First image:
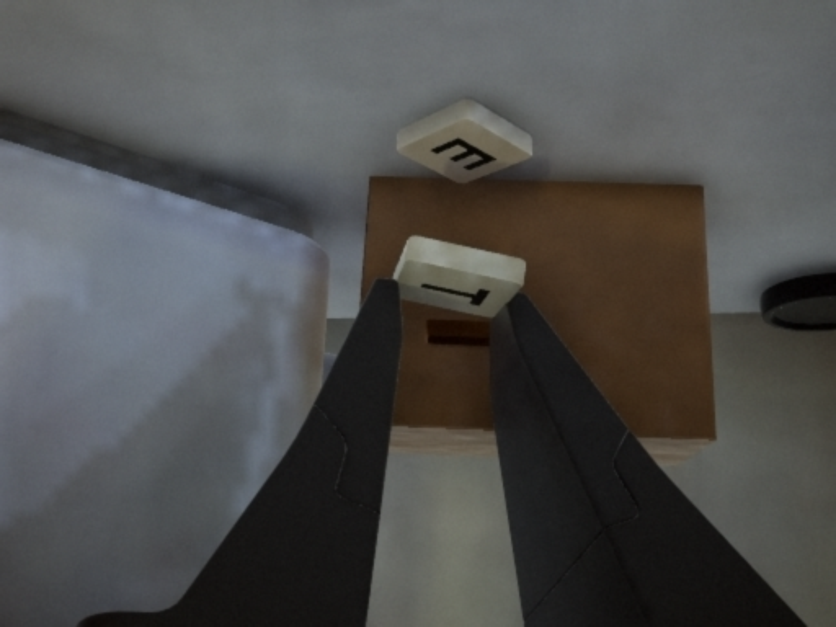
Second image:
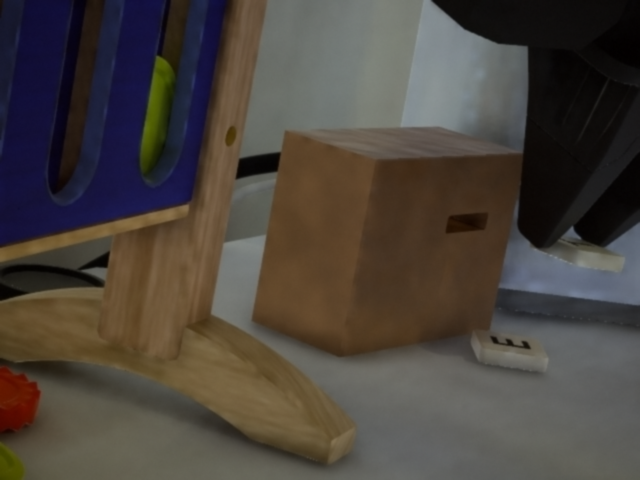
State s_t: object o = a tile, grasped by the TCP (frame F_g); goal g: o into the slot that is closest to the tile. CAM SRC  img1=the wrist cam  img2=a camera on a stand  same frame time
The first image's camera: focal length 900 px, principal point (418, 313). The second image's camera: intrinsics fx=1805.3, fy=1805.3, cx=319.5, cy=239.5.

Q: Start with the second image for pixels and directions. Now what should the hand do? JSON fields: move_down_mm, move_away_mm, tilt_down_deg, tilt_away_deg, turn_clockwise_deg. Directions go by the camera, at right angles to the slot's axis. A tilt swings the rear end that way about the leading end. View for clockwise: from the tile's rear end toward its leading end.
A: {"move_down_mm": 2.4, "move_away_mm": -5.2, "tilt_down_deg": -2, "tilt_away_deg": 12, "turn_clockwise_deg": -6}
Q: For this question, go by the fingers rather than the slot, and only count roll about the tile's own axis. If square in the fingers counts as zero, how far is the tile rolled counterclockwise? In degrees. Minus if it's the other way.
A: -7
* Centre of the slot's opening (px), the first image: (474, 333)
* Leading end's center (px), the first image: (444, 296)
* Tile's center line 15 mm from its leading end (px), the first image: (461, 268)
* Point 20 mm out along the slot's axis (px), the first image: (476, 300)
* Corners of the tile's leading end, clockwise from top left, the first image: (393, 273), (498, 296), (495, 320), (388, 297)
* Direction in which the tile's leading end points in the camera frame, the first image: [-0.16, 0.29, 0.94]
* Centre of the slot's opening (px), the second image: (467, 222)
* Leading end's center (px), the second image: (552, 242)
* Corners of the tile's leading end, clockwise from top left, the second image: (530, 230), (577, 237), (572, 253), (526, 246)
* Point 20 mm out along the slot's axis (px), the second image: (525, 242)
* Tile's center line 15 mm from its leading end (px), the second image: (591, 257)
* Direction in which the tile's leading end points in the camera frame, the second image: [-0.61, -0.27, 0.74]
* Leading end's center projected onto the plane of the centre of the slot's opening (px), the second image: (479, 217)
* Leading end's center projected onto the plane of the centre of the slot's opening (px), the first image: (446, 337)
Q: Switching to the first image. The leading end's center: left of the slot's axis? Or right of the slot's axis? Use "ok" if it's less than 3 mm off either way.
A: Left
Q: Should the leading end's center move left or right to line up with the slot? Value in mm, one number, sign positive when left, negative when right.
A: -5.7
